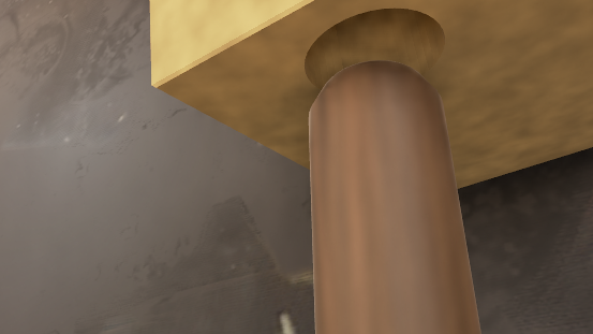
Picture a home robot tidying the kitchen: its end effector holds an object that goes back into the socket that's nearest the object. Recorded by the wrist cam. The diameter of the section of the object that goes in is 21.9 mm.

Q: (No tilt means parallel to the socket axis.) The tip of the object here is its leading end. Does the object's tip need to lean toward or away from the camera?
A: It needs to lean toward the camera.
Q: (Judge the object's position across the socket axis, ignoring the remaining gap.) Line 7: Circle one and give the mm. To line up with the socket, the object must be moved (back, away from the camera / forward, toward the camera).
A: Forward, toward the camera, 5 mm
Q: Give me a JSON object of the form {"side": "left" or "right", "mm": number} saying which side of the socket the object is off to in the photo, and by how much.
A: {"side": "left", "mm": 1}
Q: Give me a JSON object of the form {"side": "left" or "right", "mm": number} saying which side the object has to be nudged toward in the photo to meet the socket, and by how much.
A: {"side": "right", "mm": 1}
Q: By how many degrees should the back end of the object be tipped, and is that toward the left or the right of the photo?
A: 5°, toward the right.
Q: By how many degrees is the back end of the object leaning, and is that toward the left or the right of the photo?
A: 5°, toward the left.
